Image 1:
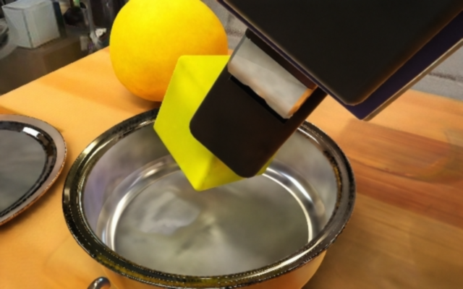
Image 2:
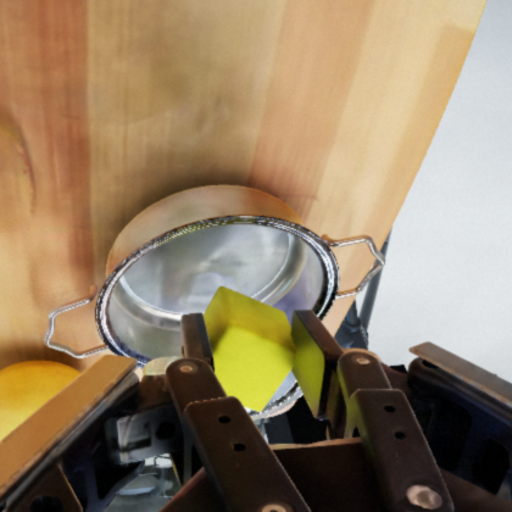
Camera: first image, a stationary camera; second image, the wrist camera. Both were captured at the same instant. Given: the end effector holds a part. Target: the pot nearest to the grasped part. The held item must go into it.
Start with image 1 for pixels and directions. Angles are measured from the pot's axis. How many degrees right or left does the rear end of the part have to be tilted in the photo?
23° left.
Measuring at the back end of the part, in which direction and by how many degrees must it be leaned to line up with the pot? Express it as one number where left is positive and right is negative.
+23°
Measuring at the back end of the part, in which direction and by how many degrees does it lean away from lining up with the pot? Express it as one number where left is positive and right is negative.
-23°
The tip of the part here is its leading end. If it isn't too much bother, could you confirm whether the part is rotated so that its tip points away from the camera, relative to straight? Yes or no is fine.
Yes
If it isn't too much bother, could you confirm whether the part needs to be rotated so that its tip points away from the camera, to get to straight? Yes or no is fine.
No
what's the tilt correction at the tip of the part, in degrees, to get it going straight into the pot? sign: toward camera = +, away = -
+7°
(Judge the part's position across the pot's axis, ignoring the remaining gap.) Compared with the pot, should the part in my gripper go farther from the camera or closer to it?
It should go farther from the camera.
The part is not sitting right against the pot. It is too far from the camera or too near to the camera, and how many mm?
Too near to the camera, by 4.0 mm.
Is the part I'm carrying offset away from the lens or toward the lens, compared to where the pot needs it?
It's offset toward the lens.
